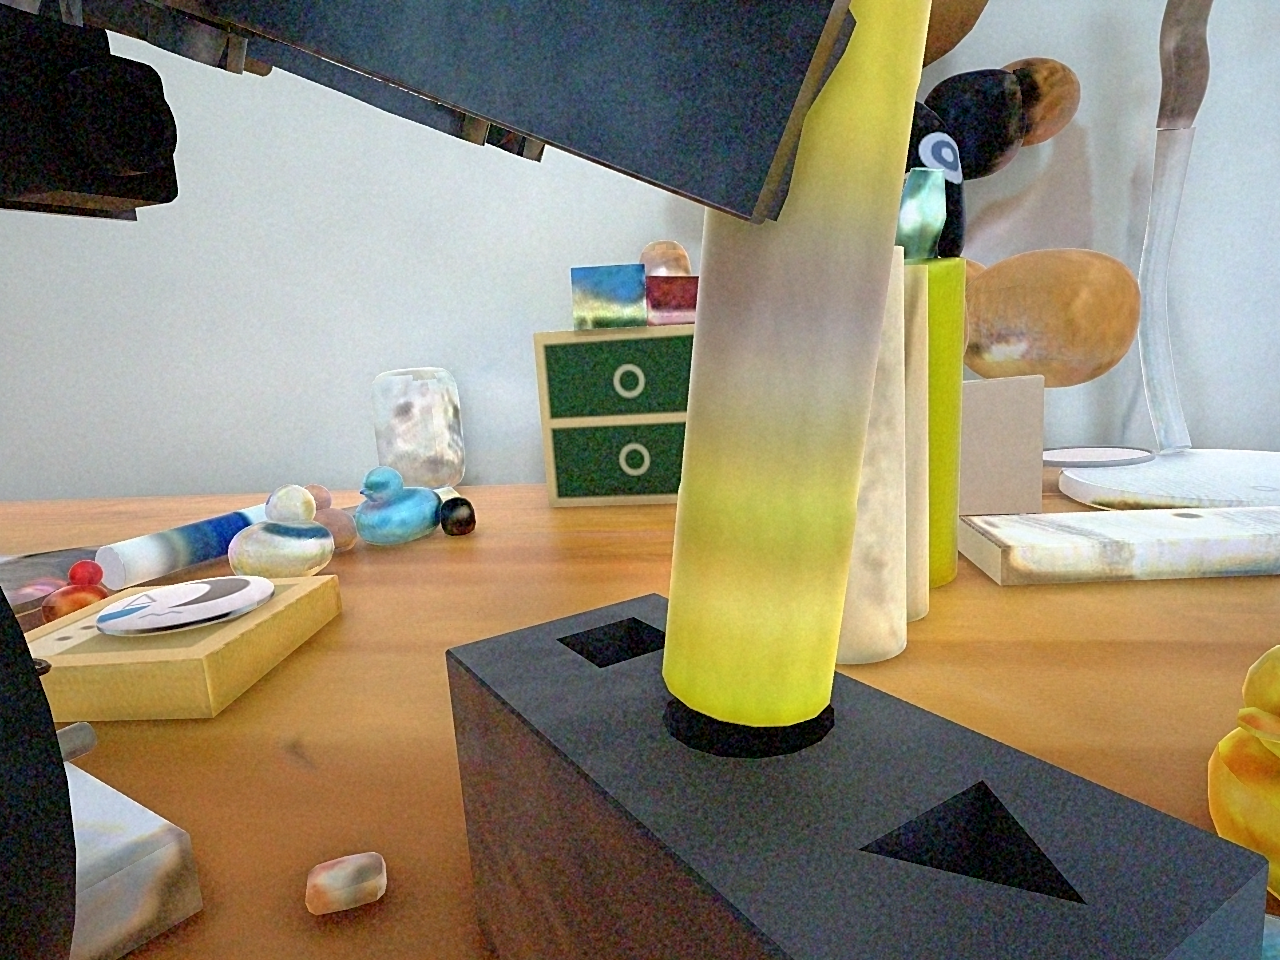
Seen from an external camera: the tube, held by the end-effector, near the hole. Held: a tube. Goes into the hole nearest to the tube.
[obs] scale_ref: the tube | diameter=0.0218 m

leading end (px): (745,683)
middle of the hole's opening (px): (747,713)
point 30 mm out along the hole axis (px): (737,495)
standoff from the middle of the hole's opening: 0.0044 m
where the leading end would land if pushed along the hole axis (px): (746,714)
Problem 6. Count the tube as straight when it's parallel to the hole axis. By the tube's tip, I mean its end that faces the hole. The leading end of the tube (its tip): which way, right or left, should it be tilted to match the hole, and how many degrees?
Right, 9°
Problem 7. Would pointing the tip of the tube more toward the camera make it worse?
No
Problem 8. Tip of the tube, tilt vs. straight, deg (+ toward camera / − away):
-3°
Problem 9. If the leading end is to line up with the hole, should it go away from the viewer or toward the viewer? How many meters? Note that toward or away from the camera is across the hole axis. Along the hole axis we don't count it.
0.0003 m away
